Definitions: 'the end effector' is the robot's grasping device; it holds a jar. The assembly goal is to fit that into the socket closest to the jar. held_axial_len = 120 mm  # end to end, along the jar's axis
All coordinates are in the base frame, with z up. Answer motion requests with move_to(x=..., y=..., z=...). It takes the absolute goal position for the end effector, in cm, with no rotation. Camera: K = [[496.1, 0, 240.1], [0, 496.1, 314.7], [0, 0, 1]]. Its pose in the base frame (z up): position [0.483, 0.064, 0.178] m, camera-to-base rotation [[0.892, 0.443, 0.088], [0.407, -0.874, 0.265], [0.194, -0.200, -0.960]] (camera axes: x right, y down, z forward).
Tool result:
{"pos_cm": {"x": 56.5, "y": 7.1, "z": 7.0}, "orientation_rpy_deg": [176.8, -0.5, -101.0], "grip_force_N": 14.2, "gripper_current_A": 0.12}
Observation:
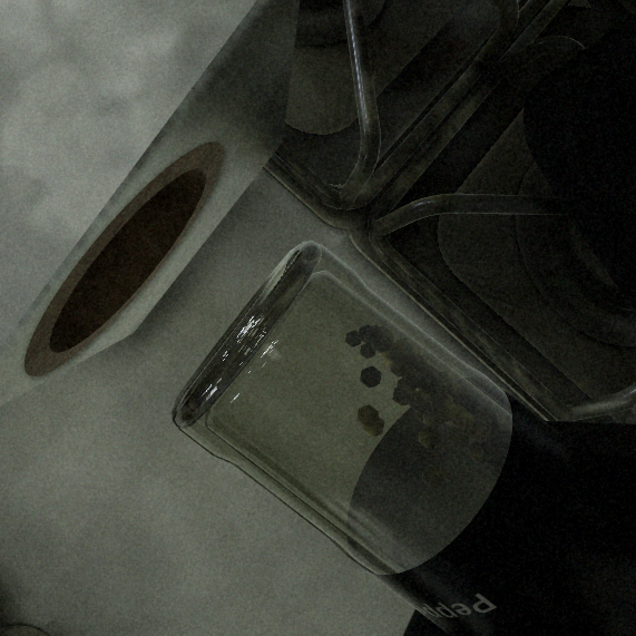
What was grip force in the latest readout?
14.2 N
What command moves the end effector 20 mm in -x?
move_to(x=54.5, y=7.1, z=7.0)
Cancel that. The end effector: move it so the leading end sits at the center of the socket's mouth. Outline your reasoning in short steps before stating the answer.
Now at {"x": 56.5, "y": 7.1, "z": 7.0}
Move by {"x": -2.3, "y": 0.4, "z": -0.8}
x: 56.5 - 2.3 = 54.2
y: 7.1 + 0.4 = 7.5
z: 7.0 - 0.8 = 6.2
Answer: move_to(x=54.2, y=7.5, z=6.2)
